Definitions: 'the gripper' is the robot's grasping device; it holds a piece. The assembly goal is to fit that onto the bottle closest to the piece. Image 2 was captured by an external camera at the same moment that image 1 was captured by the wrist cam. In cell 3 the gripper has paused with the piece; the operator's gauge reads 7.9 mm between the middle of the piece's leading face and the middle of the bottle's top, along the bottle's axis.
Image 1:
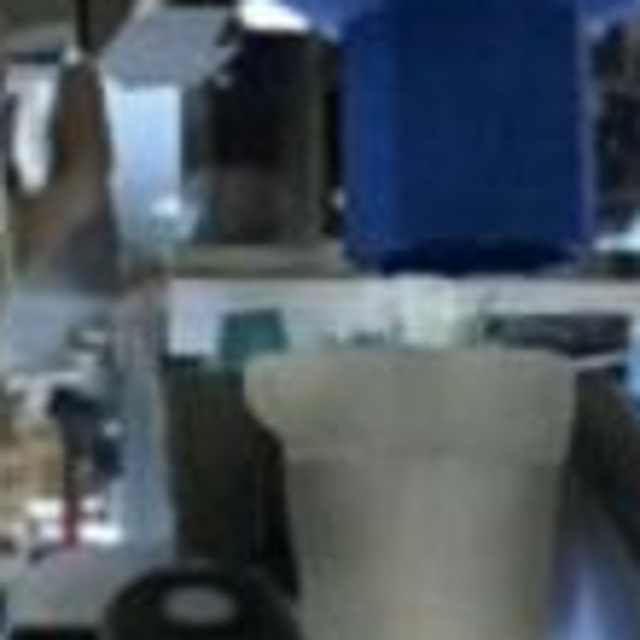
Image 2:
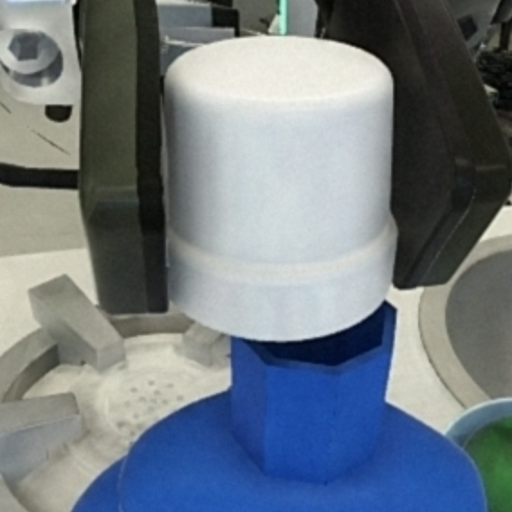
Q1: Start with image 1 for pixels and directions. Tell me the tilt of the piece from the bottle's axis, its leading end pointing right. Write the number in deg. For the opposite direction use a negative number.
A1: +1
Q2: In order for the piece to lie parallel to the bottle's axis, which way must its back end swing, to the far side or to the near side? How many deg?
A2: Near side, 1°
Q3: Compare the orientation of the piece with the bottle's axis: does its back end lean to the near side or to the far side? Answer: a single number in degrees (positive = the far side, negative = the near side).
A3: +1
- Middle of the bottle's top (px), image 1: x=471, y=259
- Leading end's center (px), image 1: x=409, y=361
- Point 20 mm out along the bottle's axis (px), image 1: x=473, y=518
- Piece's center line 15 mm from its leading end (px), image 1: x=406, y=556
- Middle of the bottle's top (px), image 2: x=316, y=317
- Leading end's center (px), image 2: x=276, y=266
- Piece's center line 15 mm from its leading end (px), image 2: x=278, y=140
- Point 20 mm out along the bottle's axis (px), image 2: x=325, y=161
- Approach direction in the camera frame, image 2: [0.03, 0.84, 0.54]
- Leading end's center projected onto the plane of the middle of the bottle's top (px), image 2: x=274, y=323
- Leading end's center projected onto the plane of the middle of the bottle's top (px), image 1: x=408, y=259
